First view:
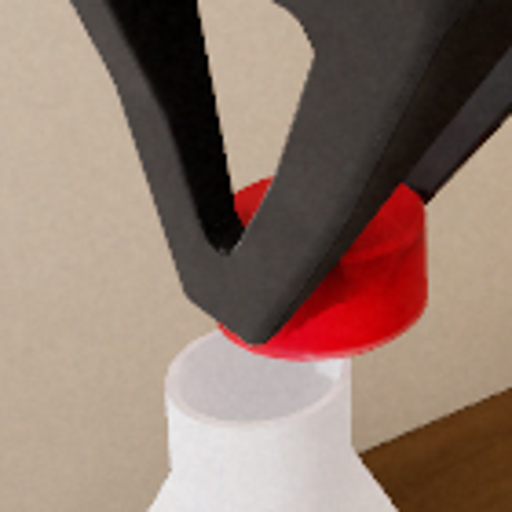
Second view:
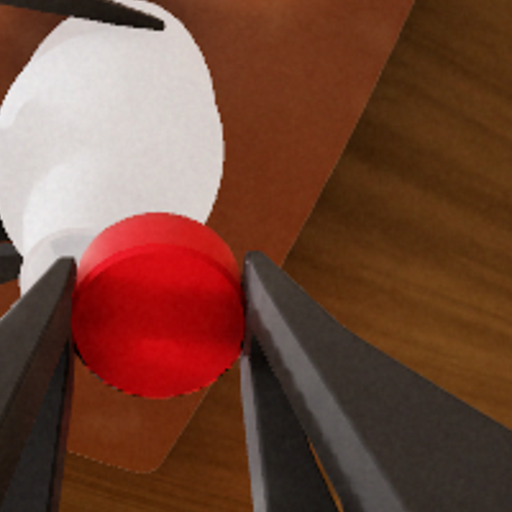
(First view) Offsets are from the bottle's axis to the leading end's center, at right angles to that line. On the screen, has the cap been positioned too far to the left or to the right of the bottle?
It has been positioned too far to the right.

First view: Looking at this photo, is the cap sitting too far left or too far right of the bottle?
It's sitting too far right.

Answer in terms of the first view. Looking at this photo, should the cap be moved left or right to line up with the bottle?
It should be moved left.

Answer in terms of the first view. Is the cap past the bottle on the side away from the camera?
Yes
